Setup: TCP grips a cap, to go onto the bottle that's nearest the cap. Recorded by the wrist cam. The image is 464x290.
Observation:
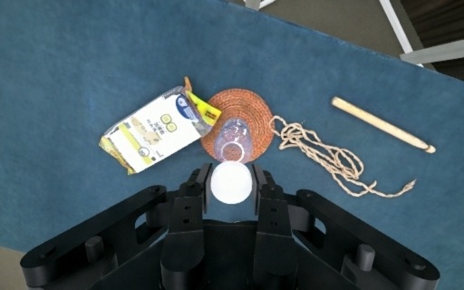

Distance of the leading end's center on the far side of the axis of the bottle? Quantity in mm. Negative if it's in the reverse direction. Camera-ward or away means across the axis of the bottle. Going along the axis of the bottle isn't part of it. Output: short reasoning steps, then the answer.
Leading end at (231, 179), bottle at (232, 152)
Gap along the axis ≈ 101.2 mm
Pushed straight on, it lands at (234, 145)
Its miss has a component of 7.5 px toward the camera
Scale that way ≈ 0.75 px/mm
Offset = 7.5 / 0.75 = 10.0 mm
Answer: -10.0

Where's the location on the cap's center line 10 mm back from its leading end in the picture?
(231, 185)

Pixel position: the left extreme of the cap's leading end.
(211, 177)

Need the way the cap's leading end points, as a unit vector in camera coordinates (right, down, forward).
[0.01, -0.26, 0.97]

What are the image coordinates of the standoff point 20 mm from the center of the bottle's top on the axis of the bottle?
(231, 157)

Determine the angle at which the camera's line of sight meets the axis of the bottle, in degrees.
18°

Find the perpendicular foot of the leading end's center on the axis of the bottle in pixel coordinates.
(227, 190)
